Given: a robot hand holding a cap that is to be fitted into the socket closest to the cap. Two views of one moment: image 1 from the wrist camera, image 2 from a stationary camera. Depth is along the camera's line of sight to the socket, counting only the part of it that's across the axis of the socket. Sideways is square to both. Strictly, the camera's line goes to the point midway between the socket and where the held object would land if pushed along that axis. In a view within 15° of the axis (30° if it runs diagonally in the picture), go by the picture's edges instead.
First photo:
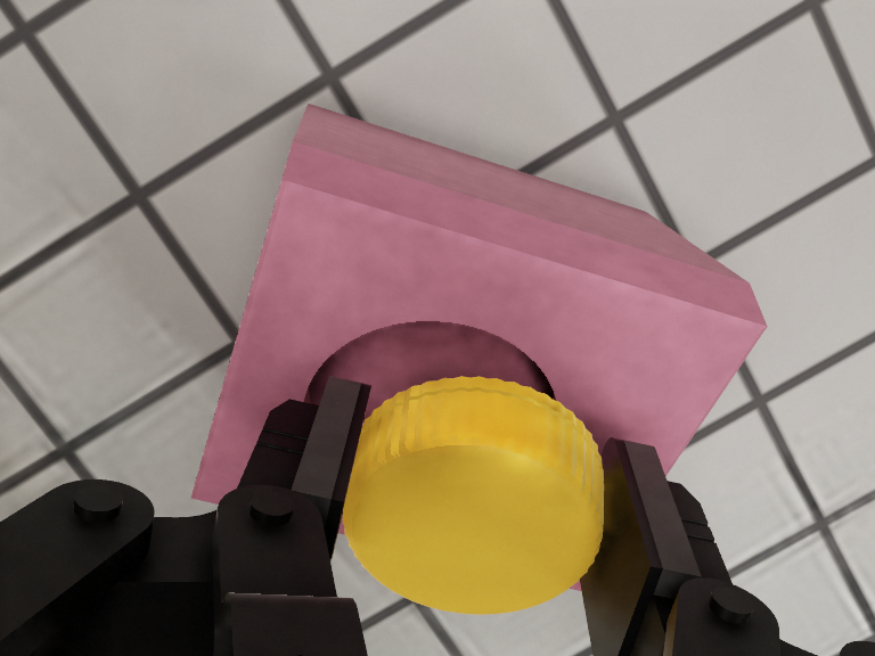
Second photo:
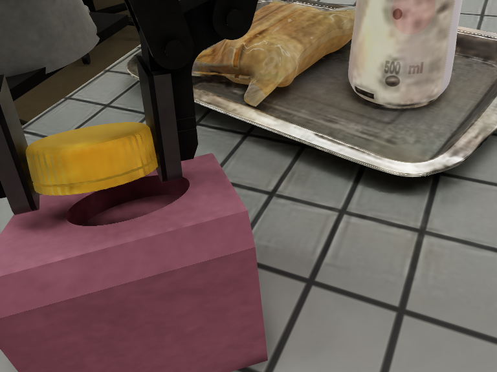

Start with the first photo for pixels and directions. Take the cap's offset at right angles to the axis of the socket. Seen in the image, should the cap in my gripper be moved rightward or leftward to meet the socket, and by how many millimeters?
Leftward, 7.3 mm

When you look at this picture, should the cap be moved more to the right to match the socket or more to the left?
left

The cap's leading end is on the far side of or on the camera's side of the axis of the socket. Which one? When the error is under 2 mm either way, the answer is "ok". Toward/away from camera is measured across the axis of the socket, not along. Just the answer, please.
ok

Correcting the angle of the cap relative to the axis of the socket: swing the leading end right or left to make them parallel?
Left

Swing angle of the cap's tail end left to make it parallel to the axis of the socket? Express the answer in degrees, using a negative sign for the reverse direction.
-4
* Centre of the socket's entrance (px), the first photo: (430, 423)
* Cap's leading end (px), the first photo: (475, 471)
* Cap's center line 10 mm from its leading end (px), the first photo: (472, 519)
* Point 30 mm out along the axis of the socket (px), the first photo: (426, 565)
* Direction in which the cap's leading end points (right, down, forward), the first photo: [0.08, -0.61, 0.79]
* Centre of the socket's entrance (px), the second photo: (129, 197)
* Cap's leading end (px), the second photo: (98, 175)
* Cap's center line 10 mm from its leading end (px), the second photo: (91, 145)
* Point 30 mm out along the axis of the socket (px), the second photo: (103, 112)
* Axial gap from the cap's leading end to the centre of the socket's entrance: 10.9 mm
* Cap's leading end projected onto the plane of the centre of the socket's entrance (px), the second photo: (108, 204)
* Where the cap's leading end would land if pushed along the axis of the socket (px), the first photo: (474, 425)
